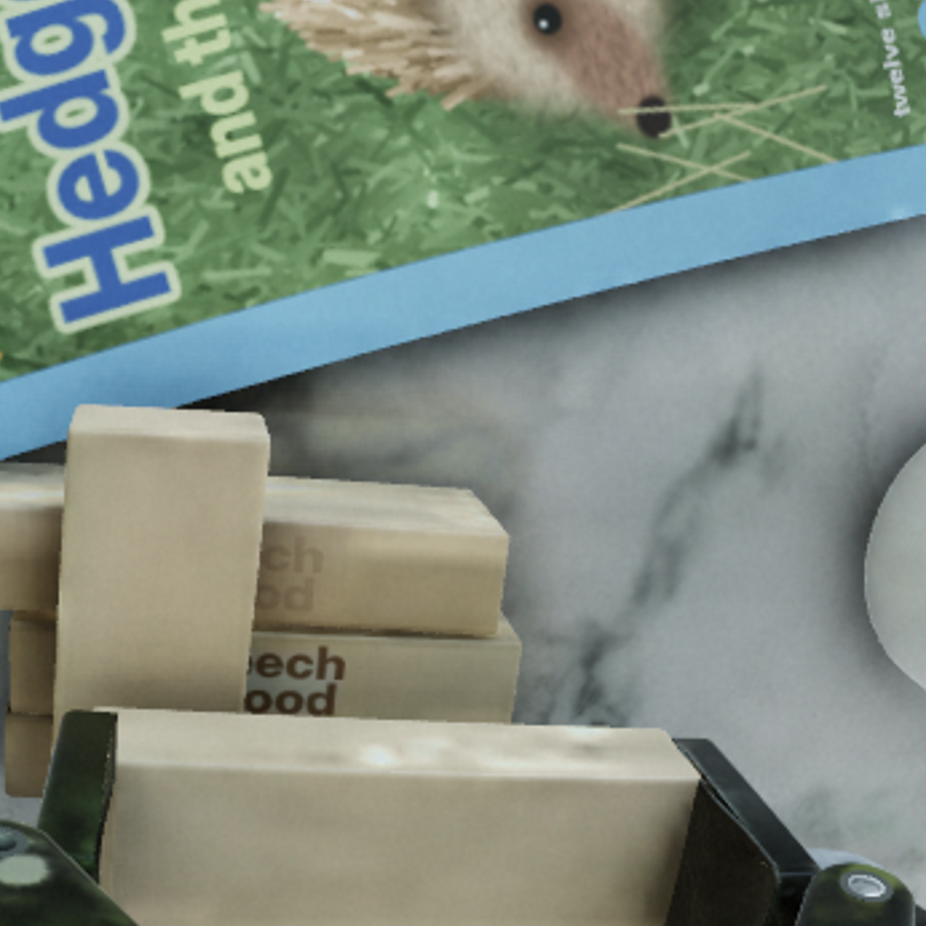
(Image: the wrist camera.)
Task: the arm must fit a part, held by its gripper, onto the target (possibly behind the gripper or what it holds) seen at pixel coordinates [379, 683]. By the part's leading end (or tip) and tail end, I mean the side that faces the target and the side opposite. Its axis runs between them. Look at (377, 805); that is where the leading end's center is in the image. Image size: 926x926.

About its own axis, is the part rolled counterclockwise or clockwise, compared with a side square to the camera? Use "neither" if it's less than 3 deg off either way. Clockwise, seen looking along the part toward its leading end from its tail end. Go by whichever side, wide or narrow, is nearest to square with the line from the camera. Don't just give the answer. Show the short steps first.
Across its leading end, its midline runs from (88, 793) to (646, 811)
Square to the camera, that would run from (104, 881) to (649, 722)
So it's rolled about 21° clockwise
Answer: clockwise
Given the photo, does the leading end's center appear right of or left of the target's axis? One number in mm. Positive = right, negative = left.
-5.4
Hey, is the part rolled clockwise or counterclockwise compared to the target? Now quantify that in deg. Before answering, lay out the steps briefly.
Across its leading end, its midline runs from (88, 793) to (646, 811)
Matched to the target, that would run from (88, 794) to (647, 810)
So it's rolled about 0°
Answer: 0 deg
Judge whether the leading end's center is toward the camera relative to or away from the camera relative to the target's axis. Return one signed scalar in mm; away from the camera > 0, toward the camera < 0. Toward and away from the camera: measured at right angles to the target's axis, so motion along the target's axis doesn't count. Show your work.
Leading end at (377, 805), target at (379, 683)
Gap along the axis ≈ 23.3 mm
Pushed straight on, it lands at (355, 728)
Its miss has a component of 34.9 px away from the camera
Scale that way ≈ 6.16 px/mm
Offset = 34.9 / 6.16 = 5.7 mm
Answer: 5.7
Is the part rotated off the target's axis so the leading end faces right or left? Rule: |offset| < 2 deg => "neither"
neither
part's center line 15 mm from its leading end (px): (394, 864)
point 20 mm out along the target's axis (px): (401, 745)
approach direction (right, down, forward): [0.00, -0.35, 0.94]
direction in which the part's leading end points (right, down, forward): [0.01, -0.33, 0.94]
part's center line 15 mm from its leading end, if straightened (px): (395, 866)
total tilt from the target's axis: 1 deg
